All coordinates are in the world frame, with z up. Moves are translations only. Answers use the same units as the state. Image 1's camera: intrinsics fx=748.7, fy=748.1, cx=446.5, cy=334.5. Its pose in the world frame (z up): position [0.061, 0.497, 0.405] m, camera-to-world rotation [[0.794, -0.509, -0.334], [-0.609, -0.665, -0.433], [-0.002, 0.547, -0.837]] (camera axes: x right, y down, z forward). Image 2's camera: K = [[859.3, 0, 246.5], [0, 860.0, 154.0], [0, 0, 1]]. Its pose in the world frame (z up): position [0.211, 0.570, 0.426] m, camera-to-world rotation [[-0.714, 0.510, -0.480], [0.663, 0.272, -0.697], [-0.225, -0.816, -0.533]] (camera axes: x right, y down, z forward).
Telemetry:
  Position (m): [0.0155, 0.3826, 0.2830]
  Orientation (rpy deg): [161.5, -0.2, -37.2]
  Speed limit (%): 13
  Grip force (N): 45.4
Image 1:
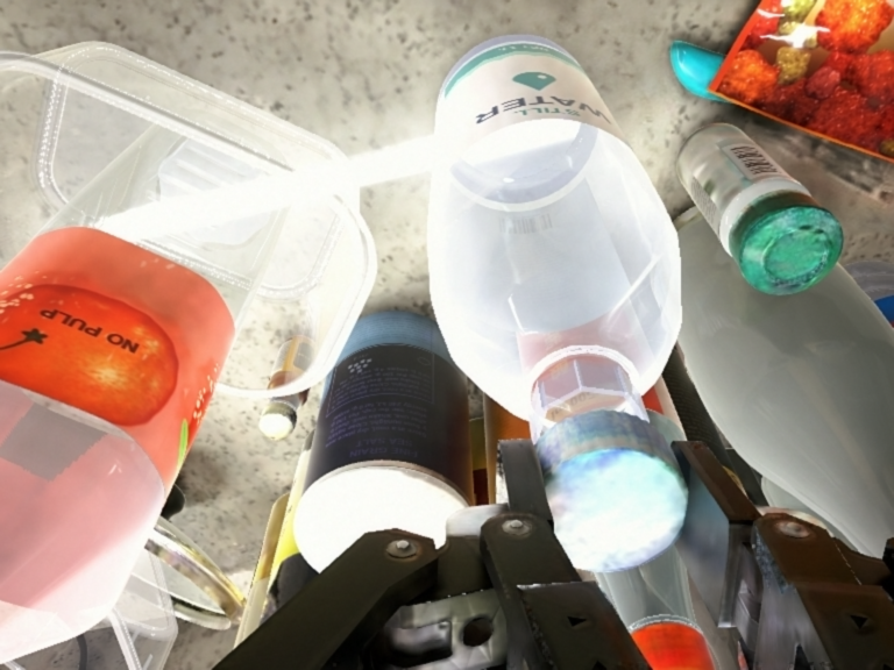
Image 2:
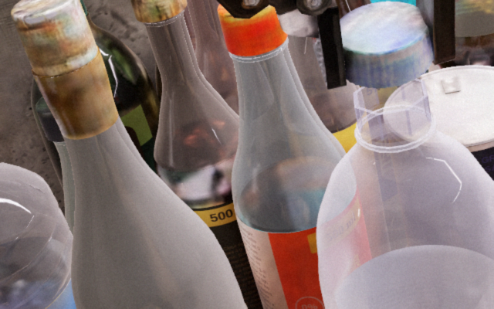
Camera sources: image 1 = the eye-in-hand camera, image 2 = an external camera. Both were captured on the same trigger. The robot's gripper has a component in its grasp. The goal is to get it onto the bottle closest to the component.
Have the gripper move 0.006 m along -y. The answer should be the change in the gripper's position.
[0.0000, -0.0060, 0.0000]
